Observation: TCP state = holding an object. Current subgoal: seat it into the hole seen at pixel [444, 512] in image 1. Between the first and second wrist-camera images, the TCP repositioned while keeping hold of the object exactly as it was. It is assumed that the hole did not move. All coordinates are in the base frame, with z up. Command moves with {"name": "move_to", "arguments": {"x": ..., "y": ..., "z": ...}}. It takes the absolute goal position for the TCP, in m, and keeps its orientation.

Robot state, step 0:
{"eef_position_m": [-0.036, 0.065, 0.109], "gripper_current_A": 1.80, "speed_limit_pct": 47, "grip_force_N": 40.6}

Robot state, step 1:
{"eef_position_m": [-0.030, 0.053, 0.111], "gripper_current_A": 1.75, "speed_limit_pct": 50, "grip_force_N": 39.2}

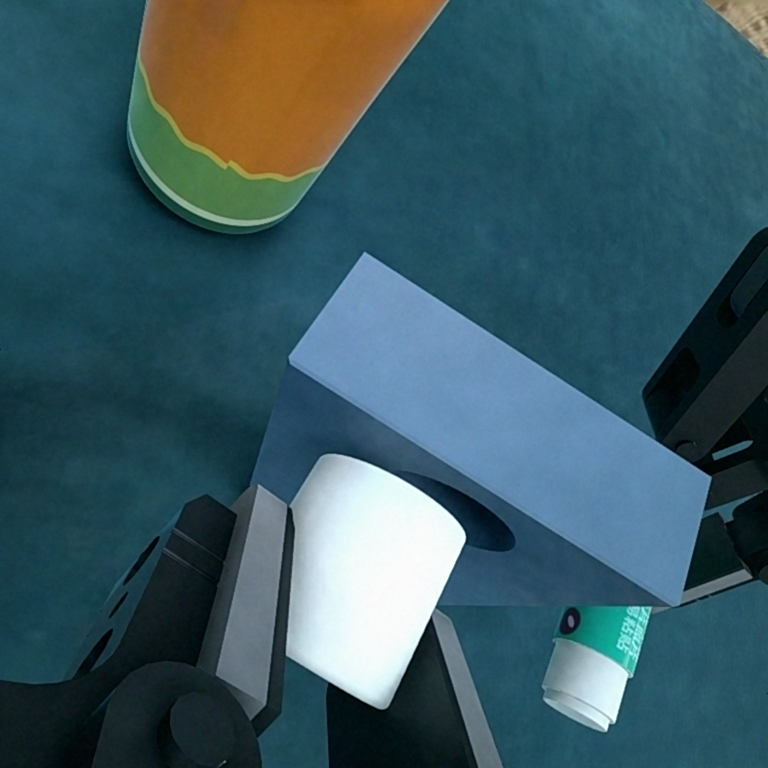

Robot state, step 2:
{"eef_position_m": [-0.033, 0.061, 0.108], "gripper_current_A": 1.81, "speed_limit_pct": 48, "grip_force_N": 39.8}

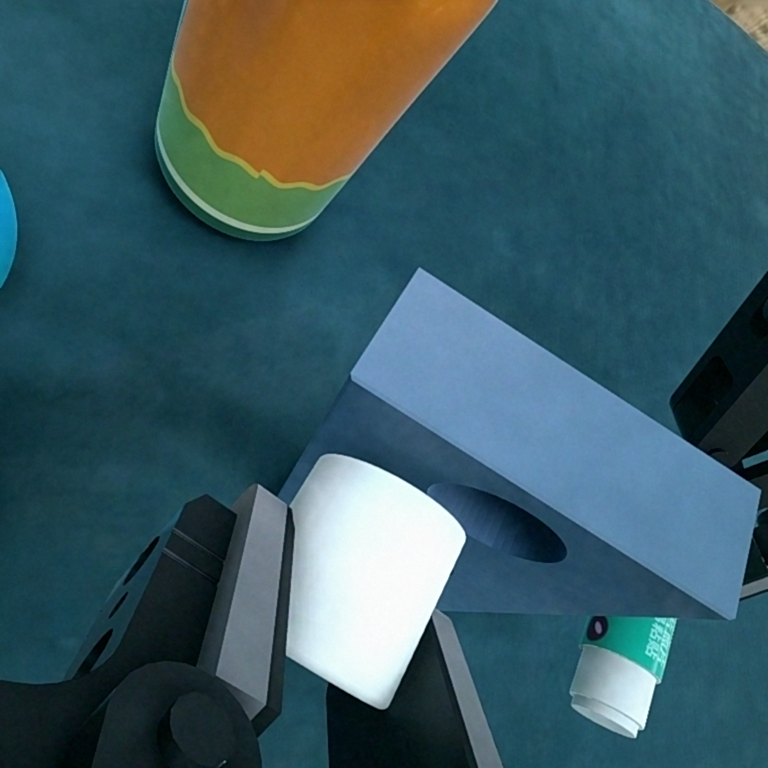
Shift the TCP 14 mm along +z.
{"name": "move_to", "arguments": {"x": -0.033, "y": 0.061, "z": 0.122}}
